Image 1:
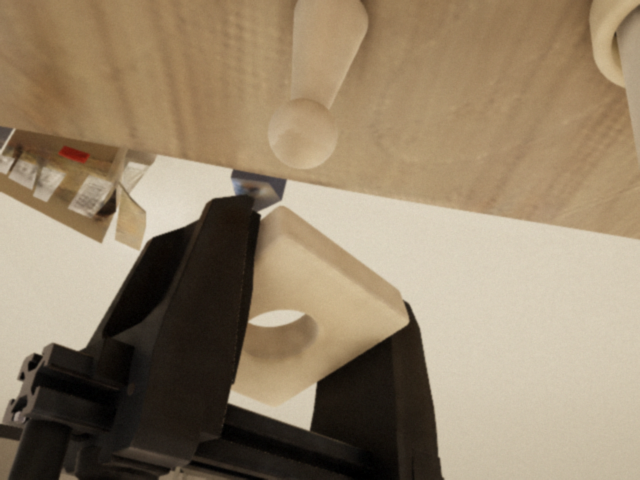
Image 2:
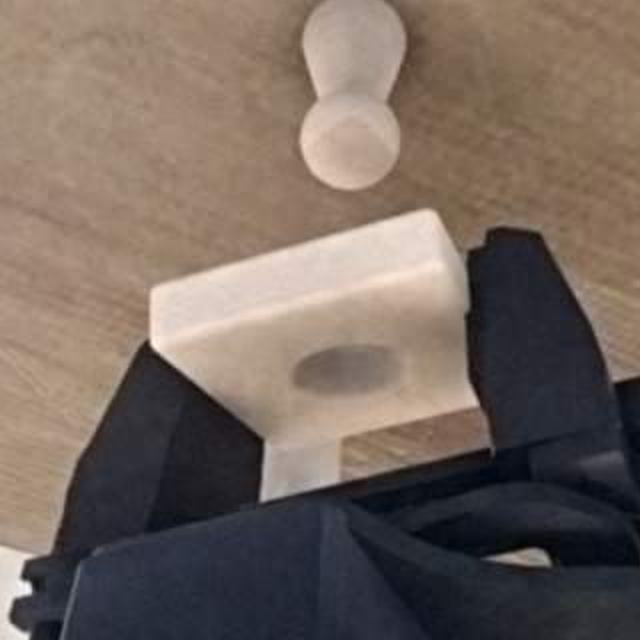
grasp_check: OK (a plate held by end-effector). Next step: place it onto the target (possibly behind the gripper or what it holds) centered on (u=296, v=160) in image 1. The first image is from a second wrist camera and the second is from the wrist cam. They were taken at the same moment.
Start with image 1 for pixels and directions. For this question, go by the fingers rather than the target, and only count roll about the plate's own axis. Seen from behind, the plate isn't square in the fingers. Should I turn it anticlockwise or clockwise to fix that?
anticlockwise

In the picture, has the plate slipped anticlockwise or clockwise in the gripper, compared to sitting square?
clockwise

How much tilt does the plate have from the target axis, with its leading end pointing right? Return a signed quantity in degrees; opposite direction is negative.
-16

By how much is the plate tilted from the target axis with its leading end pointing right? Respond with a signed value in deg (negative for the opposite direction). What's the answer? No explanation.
-16

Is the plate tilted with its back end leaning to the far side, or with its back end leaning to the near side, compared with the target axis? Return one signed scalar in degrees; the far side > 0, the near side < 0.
-18

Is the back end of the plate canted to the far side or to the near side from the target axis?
Near side

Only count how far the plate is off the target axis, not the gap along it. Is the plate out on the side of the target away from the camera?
No

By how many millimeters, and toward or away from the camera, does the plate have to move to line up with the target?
1.5 mm away from the camera.

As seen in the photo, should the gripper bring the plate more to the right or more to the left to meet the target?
It should bring it more to the left.
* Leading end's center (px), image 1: (275, 302)
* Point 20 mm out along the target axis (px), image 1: (282, 219)
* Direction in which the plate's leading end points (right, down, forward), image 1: [-0.16, -0.69, 0.71]
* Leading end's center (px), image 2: (342, 316)
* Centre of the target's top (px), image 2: (349, 163)
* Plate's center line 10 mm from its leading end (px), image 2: (348, 373)
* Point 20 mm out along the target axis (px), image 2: (347, 217)
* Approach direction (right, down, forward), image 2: [0.00, -0.58, 0.81]
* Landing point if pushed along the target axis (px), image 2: (348, 178)
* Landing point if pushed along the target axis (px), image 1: (308, 159)

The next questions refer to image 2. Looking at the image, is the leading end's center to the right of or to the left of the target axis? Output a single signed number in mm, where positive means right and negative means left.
-0.1
